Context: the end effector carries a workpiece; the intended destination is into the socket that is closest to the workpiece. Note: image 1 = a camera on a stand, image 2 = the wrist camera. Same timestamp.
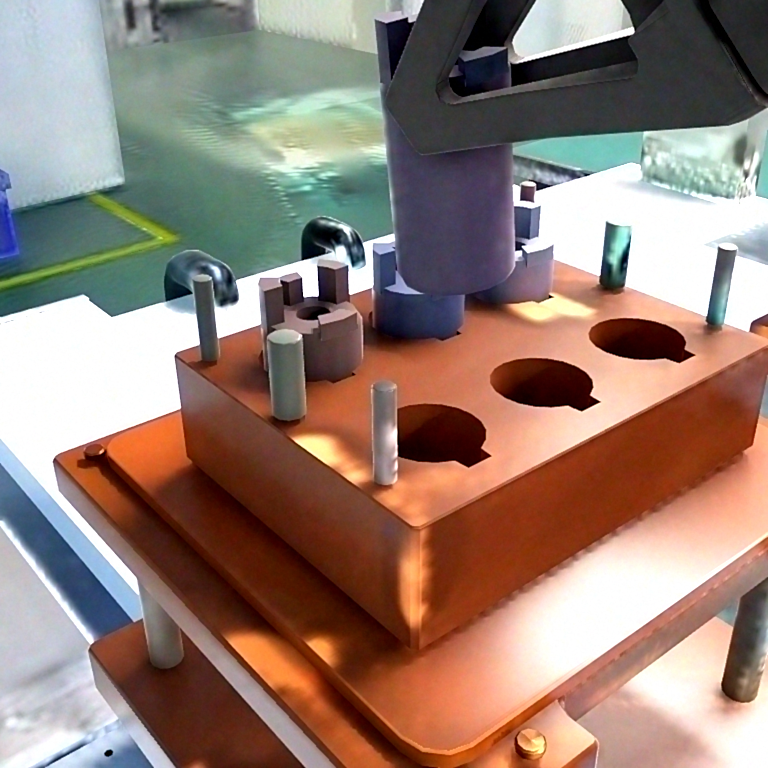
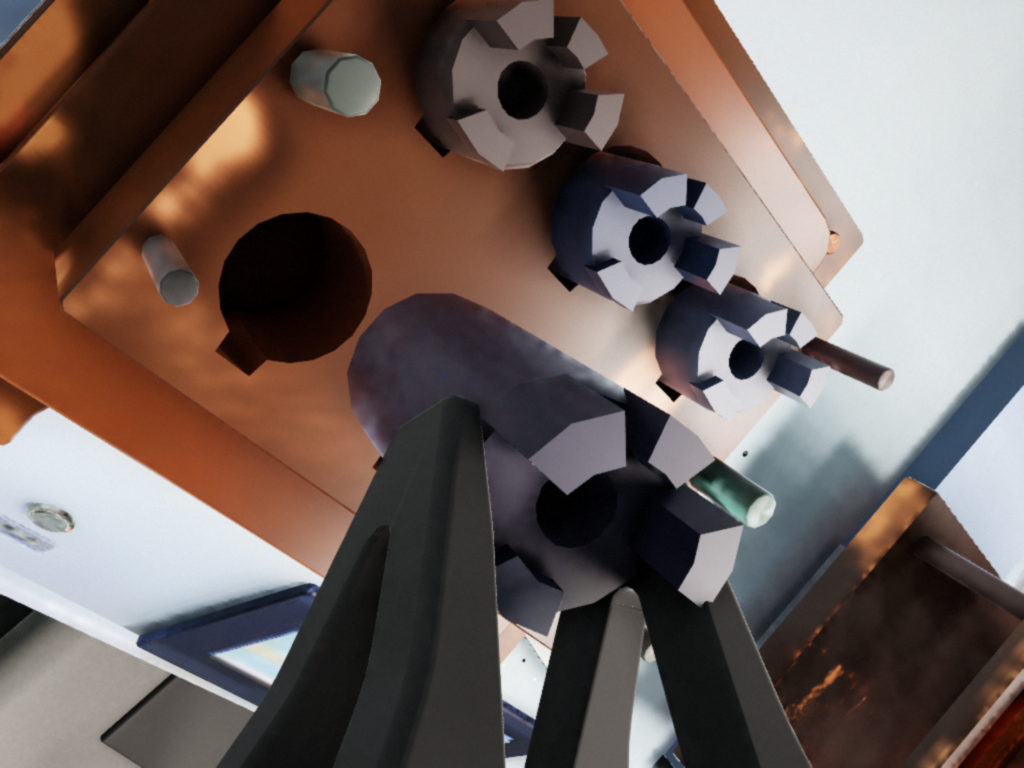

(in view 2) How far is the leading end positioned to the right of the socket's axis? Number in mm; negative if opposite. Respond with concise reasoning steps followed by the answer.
Leading end at (434, 378), socket at (291, 297)
Gap along the axis ≈ 40.3 mm
Pushed straight in, it lands at (359, 309)
Its miss has a component of 67.4 px to the right
Scale that way ≈ 5.16 px/mm
Offset = 67.4 / 5.16 = 13.1 mm
=> +13.1
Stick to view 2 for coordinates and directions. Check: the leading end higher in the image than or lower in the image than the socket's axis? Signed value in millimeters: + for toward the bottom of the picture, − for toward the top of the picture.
+4.1
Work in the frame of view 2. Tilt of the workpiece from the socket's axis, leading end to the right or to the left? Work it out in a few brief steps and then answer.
Leading end at (434, 378)
50 mm back along its center line: (567, 498)
If it were straight, that would be at (592, 522)
The difference has a component of 26.1 px to the left
At about 7.91 px/mm, that's 26.1 / 7.91 = 3.3 mm
Its back end leans asin(3.3 / 50) = 4° that way, so its leading end points to the right
=> right
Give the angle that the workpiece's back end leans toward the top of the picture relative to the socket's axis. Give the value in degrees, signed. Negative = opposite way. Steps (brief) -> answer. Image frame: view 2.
Leading end at (434, 378)
50 mm back along its center line: (567, 498)
If it were straight, that would be at (592, 522)
The difference has a component of 29.3 px toward the top of the picture
At about 7.72 px/mm, that's 29.3 / 7.72 = 3.8 mm
Its back end leans asin(3.8 / 50) = 4° that way, so its leading end points toward the bottom of the picture
=> +4
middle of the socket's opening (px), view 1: (436, 434)
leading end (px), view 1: (456, 270)
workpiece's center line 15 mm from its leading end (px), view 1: (452, 214)
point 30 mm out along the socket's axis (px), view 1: (437, 330)
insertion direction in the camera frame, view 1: [0.01, 0.87, 0.49]
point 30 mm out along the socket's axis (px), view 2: (335, 346)
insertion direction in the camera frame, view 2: [-0.43, -0.34, 0.84]
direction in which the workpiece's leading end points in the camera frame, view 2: [-0.37, -0.28, 0.89]
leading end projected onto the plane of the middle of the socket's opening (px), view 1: (452, 409)
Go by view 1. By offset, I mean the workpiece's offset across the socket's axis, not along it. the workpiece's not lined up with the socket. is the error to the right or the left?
to the right
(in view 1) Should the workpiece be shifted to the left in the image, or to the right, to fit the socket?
It should be shifted to the left.
